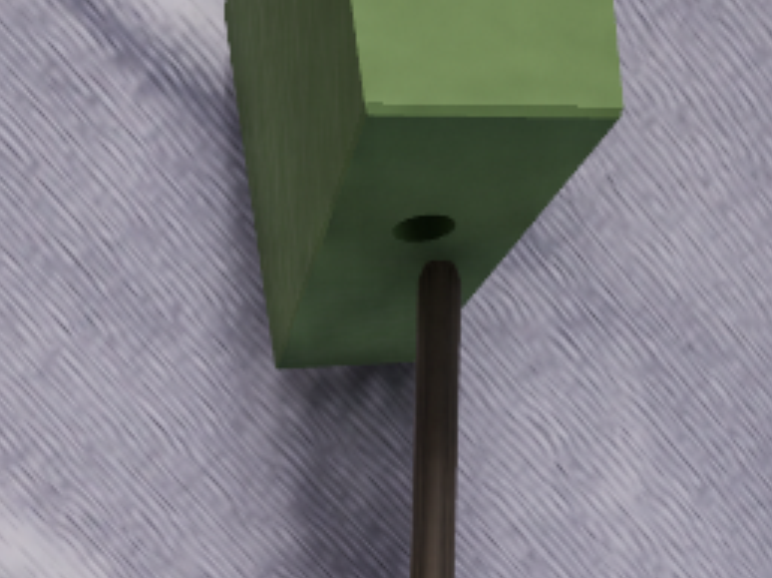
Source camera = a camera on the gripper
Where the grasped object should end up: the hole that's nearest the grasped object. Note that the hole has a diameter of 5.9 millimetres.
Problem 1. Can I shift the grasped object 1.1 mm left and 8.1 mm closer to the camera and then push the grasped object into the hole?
Not yet. Swing the grasped object's back end 9 degrees right, pivoting on its leading end. Then make that move, and push it straight in.

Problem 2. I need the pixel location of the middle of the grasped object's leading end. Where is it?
(440, 265)

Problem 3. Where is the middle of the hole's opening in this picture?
(423, 228)

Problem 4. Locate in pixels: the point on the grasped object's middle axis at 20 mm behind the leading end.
(435, 470)

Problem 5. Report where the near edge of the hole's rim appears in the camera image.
(421, 215)

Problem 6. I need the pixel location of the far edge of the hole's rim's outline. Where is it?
(425, 241)

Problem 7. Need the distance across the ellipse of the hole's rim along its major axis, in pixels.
65 px

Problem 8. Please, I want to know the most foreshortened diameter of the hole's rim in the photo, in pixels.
26 px

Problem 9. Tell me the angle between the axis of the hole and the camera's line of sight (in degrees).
69 degrees

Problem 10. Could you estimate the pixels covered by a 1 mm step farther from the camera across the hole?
4.3

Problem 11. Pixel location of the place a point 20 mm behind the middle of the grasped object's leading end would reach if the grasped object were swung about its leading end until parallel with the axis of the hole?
(465, 468)

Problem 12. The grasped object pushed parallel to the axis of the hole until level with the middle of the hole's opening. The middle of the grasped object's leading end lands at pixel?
(439, 259)
